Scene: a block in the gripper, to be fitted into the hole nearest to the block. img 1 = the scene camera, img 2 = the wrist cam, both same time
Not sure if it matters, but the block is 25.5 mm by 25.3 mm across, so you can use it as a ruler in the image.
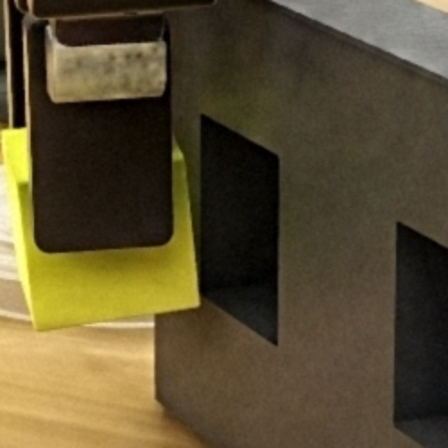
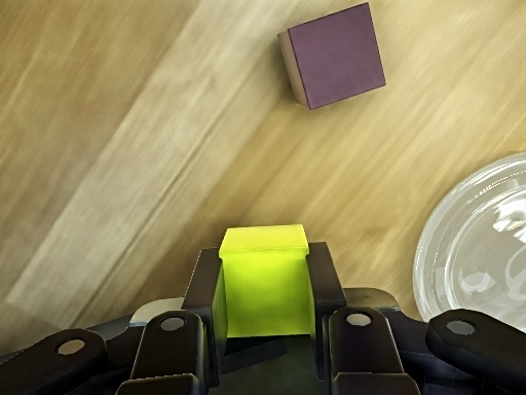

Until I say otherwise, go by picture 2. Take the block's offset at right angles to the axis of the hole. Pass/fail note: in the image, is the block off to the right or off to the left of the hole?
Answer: Off to the right
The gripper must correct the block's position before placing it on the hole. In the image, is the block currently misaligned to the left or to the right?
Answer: To the right
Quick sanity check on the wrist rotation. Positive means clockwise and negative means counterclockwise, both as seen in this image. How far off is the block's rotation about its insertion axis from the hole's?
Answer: 5°
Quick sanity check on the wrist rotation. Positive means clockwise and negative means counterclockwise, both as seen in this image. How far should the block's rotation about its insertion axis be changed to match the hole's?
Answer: -5°
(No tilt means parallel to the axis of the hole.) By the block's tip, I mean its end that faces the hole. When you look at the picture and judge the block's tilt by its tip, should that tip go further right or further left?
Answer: The tip should go further right.
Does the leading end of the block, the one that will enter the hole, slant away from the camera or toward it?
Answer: toward
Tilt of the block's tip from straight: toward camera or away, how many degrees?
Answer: Toward, 5°
